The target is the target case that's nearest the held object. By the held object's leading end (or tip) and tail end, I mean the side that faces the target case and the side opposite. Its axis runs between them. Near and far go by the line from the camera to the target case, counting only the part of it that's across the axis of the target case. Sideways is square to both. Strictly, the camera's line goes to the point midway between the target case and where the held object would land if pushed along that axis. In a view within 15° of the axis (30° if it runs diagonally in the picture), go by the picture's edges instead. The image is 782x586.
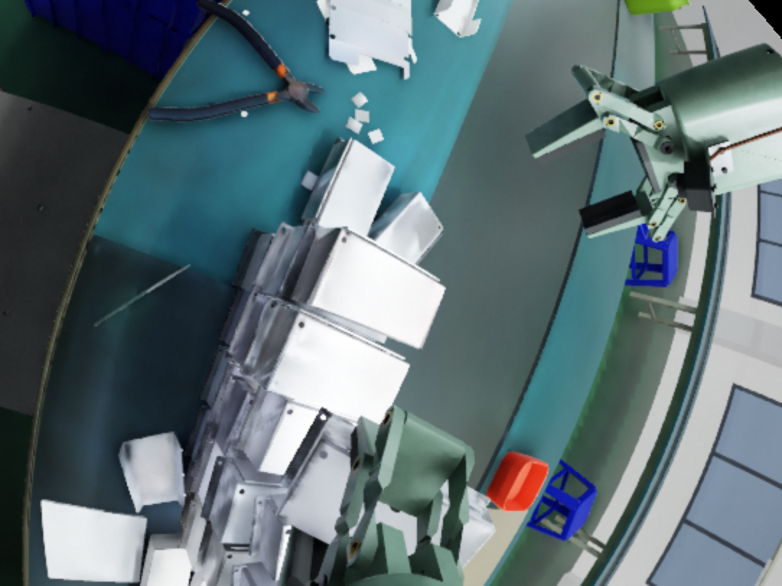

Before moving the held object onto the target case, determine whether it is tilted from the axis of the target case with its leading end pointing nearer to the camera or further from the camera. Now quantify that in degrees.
further, 31°
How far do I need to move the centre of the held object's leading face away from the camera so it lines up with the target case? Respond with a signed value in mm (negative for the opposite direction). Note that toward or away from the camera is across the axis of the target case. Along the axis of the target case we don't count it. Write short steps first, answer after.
Leading end at (385, 493), target case at (332, 452)
Gap along the axis ≈ 68.4 mm
Pushed straight on, it lands at (327, 442)
Its miss has a component of 10.8 px nearer to the camera
Scale that way ≈ 1.1 px/mm
Offset = 10.8 / 1.1 = 9.8 mm
Answer: 9.8
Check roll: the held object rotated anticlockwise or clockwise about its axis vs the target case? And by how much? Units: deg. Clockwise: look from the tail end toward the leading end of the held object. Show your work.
Across its leading end, its midline runs from (298, 446) to (464, 532)
Matched to the target case, that would run from (297, 449) to (465, 530)
So it's rolled about 2° clockwise
Answer: clockwise, 2°
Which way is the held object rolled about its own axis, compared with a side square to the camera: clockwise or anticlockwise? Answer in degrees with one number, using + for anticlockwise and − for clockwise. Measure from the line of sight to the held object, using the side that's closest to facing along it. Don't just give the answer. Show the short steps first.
Across its leading end, its midline runs from (298, 446) to (464, 532)
Square to the camera, that would run from (289, 490) to (482, 491)
So it's rolled about 31° clockwise
Answer: -31
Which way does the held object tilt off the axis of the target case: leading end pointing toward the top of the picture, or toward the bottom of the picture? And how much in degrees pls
up, 22°
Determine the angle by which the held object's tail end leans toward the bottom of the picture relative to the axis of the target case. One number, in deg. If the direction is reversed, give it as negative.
22
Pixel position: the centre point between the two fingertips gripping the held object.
(342, 481)
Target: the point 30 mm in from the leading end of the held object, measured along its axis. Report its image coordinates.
(385, 523)
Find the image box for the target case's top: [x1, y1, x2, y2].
[260, 403, 394, 486]
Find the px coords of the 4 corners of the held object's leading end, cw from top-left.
(321, 406), (491, 499), (438, 563), (278, 482)
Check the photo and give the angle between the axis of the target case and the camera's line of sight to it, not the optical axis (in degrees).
41°
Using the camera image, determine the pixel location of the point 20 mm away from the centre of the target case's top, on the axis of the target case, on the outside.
(347, 465)
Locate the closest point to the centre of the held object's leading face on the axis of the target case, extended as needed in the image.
(390, 504)
